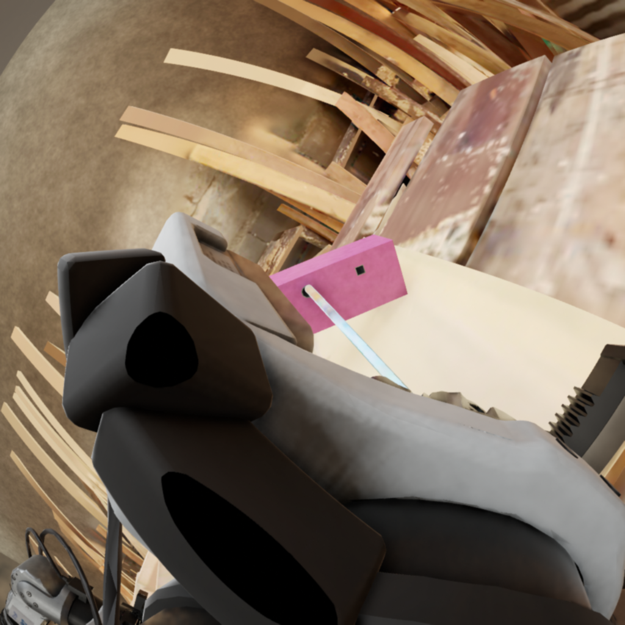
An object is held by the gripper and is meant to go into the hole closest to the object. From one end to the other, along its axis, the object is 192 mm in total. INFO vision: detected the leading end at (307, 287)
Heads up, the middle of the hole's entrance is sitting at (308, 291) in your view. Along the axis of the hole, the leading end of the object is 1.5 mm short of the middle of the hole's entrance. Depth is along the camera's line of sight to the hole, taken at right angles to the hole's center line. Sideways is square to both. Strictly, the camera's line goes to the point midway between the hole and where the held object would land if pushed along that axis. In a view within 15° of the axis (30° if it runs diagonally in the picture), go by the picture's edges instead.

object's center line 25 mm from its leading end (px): (319, 299)
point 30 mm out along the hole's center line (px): (314, 302)
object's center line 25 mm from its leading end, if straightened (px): (313, 296)
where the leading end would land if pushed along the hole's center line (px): (307, 287)
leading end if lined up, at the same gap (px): (308, 292)
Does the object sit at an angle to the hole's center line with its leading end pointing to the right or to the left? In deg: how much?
6 degrees left
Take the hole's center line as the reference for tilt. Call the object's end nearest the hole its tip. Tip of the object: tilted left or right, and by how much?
Left by 6°
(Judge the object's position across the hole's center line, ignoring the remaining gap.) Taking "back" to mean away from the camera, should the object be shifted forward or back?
back
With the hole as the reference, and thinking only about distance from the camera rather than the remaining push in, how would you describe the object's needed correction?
Further from the camera
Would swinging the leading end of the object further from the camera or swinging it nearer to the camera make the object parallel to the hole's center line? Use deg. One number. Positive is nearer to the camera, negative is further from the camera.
-11
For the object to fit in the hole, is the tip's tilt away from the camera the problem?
No
